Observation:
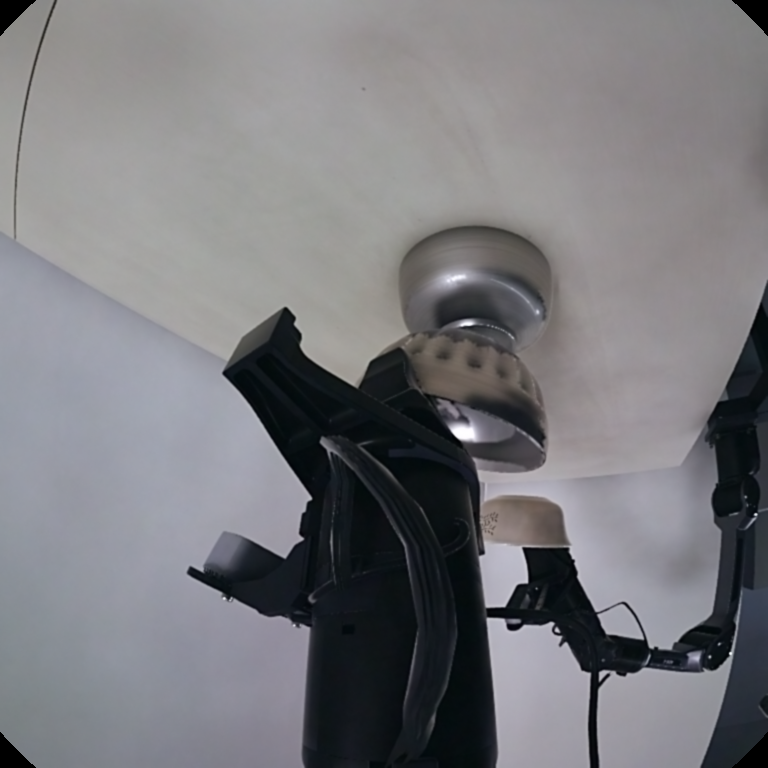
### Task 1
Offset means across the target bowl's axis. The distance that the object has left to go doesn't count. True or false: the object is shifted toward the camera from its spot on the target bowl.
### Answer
True
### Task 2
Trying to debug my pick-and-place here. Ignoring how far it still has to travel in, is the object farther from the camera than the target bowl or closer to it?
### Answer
Closer
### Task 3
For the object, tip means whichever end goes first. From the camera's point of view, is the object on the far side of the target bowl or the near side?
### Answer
The near side
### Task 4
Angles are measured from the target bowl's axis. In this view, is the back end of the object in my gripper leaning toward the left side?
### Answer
Yes
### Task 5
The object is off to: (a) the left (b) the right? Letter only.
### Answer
a
